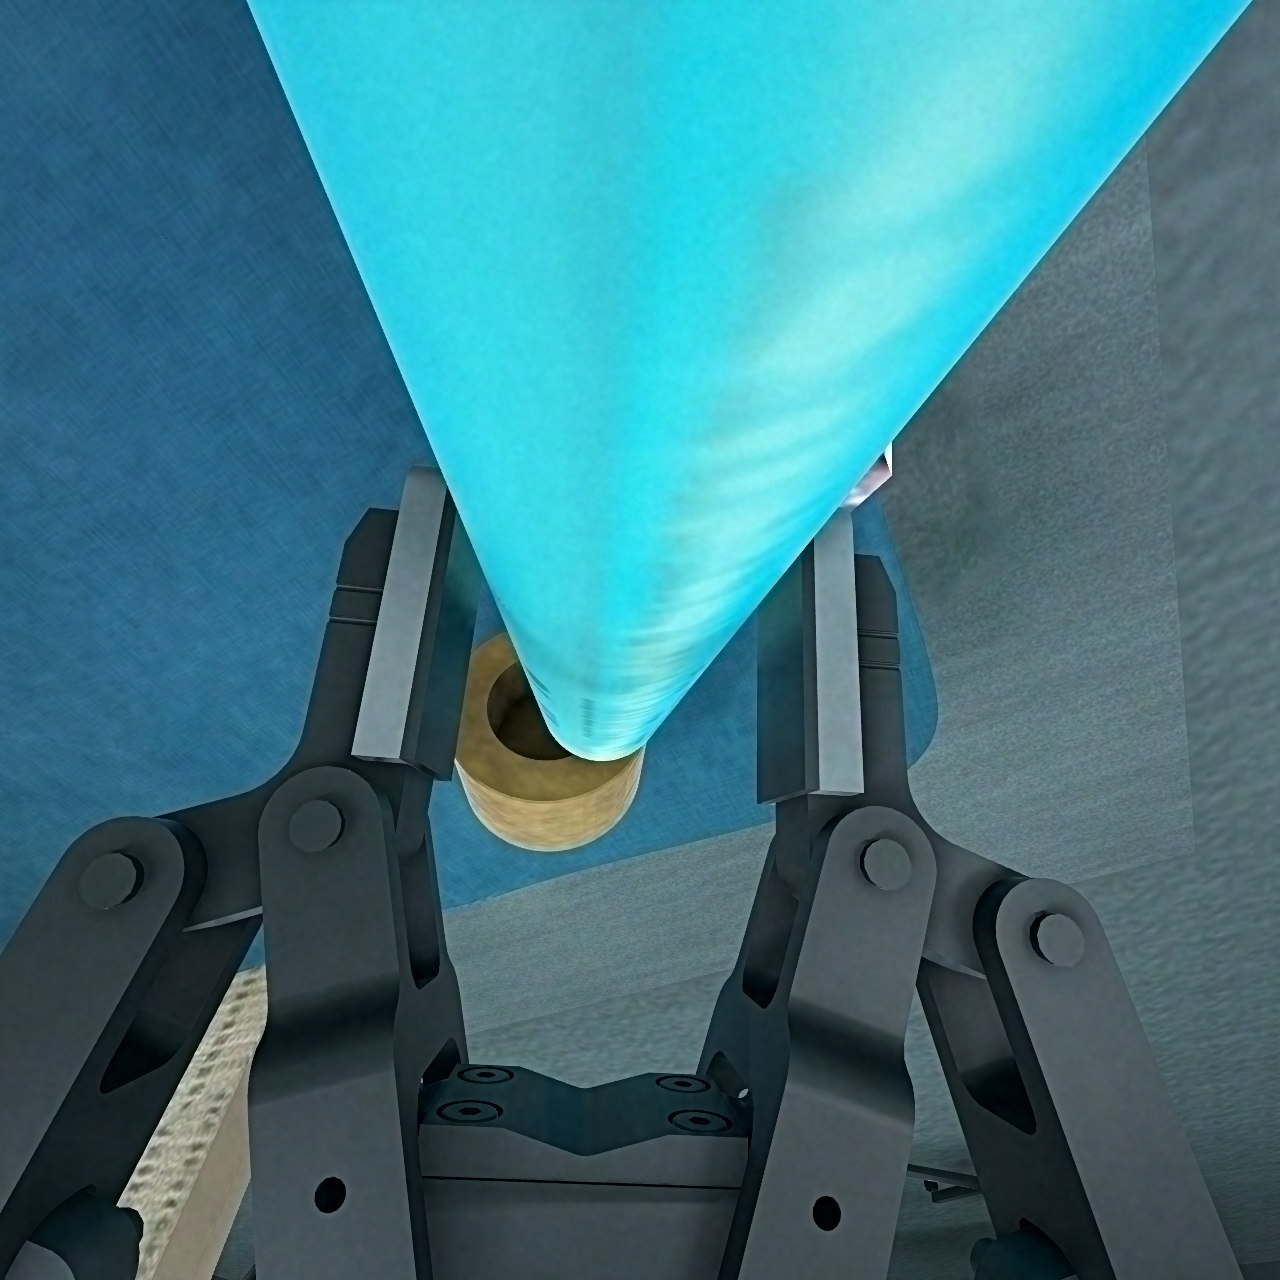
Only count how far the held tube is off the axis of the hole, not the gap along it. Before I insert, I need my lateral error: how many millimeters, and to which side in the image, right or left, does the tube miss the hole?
19.1 mm, right

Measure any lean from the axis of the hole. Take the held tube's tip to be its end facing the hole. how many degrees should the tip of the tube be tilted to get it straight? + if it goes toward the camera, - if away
+20°

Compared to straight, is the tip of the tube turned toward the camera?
No

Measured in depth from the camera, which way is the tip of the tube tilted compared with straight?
Away from the camera

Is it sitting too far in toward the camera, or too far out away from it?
Too far in toward the camera

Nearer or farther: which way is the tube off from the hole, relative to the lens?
Nearer
